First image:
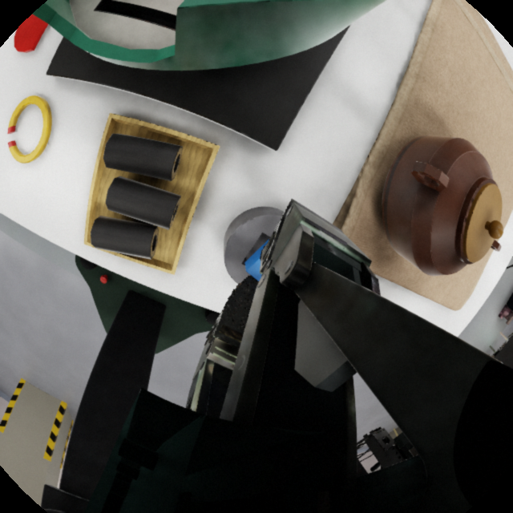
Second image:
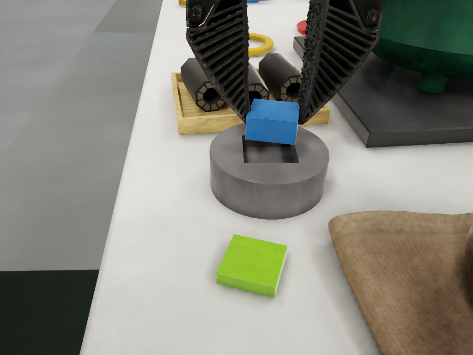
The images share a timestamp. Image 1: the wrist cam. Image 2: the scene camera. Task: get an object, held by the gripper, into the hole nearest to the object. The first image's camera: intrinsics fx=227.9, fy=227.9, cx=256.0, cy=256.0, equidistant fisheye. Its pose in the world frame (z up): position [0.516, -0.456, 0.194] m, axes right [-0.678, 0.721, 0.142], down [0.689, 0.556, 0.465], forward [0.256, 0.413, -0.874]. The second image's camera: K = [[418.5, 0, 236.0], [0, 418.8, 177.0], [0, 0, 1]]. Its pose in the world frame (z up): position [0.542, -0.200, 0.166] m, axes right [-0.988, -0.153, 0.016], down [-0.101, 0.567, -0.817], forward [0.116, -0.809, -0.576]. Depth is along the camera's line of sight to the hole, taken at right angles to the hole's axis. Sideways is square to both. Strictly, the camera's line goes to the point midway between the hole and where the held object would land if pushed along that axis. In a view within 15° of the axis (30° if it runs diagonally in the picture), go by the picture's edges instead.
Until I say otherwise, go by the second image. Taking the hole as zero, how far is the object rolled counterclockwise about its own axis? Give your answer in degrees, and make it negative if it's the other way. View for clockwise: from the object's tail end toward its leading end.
-12

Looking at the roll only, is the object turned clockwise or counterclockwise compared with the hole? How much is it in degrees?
clockwise, 12 degrees

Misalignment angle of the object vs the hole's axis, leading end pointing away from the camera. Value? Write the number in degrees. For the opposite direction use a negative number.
-3

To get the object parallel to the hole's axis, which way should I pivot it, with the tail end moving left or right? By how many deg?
0 degrees
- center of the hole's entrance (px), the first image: (267, 256)
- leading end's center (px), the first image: (270, 261)
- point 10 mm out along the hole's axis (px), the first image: (270, 263)
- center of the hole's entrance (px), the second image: (269, 148)
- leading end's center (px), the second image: (272, 131)
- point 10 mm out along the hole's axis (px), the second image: (270, 131)
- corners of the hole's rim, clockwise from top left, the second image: (241, 135), (291, 135), (299, 162), (244, 162)
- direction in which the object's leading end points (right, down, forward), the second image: [-0.03, 0.85, 0.53]
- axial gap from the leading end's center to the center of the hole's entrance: 9.1 mm
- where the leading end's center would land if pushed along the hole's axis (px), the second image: (271, 147)
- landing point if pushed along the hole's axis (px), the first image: (267, 254)
